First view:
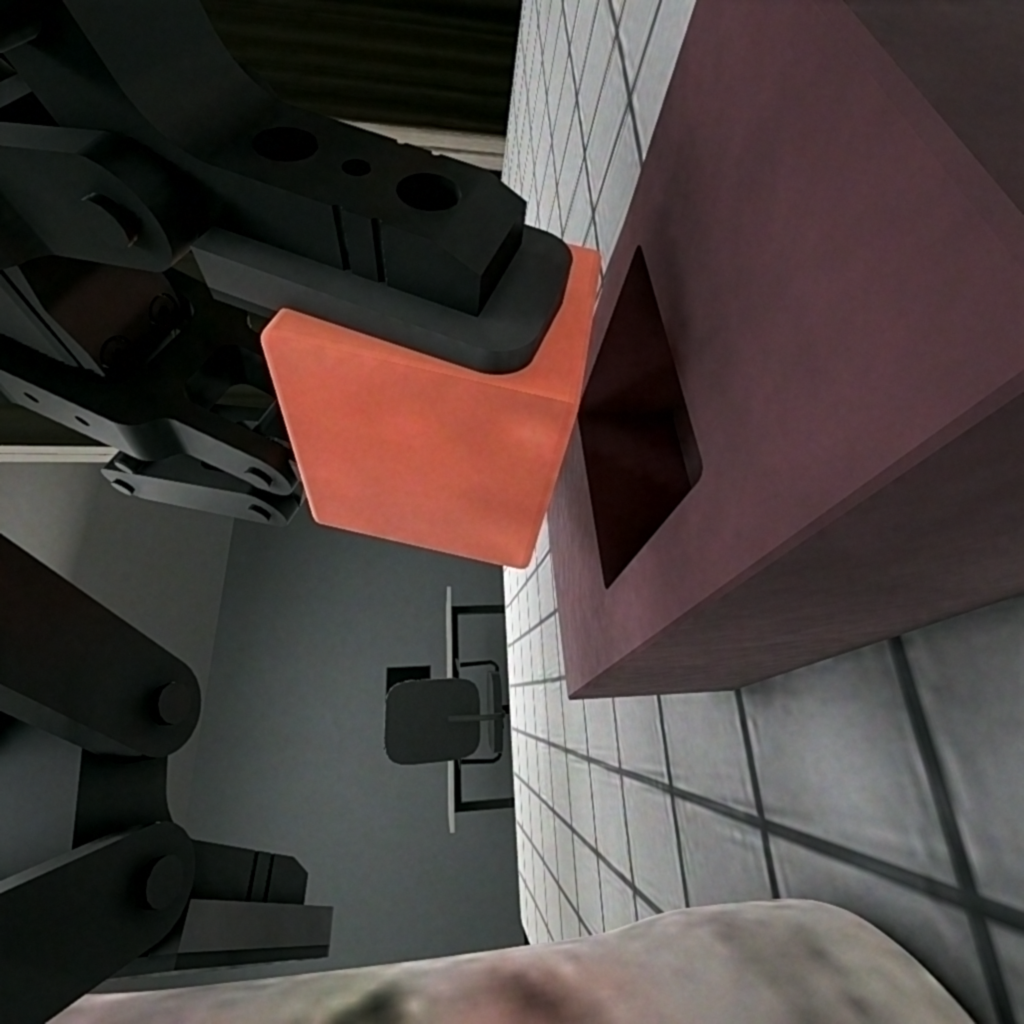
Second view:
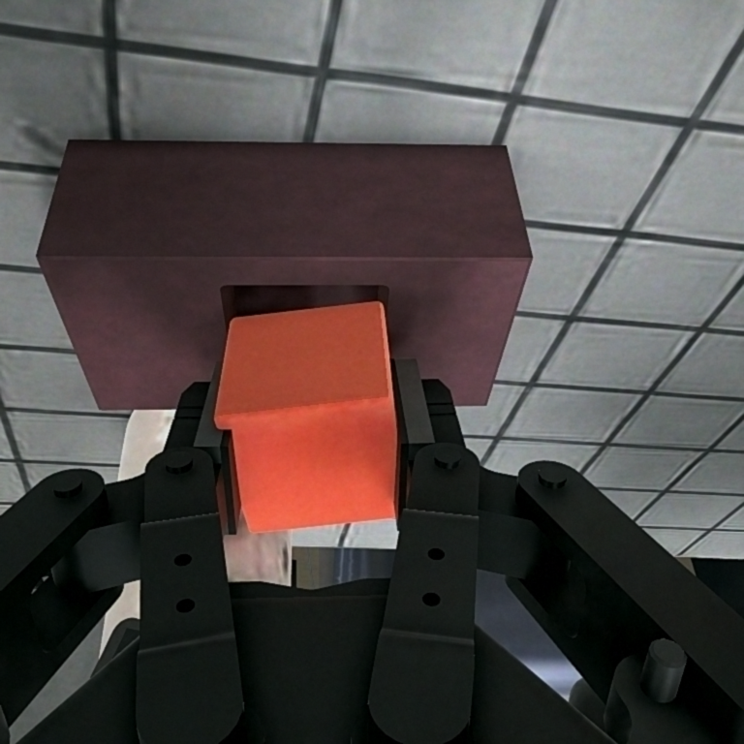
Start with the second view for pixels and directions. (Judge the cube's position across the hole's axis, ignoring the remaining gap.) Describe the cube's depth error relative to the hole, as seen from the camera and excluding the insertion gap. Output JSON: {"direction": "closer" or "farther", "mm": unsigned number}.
{"direction": "closer", "mm": 1}
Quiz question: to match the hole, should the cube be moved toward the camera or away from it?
Away from it
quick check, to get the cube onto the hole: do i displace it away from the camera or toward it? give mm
away from the camera, 1 mm
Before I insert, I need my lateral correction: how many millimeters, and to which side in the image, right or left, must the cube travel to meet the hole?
3 mm, left
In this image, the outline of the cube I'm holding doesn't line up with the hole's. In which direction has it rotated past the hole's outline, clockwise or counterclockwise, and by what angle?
Counterclockwise, 9°.
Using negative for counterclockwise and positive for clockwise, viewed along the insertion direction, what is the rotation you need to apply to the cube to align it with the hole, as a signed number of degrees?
+9°
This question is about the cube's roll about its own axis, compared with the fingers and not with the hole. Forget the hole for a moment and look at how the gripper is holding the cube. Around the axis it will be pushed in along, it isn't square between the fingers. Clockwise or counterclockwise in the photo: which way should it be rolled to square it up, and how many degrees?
clockwise, 7 degrees
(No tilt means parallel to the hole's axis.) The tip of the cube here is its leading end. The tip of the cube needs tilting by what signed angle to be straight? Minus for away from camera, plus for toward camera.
+16°
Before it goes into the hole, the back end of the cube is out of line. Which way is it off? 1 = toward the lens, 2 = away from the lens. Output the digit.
1
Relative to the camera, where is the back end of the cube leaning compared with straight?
Toward the camera
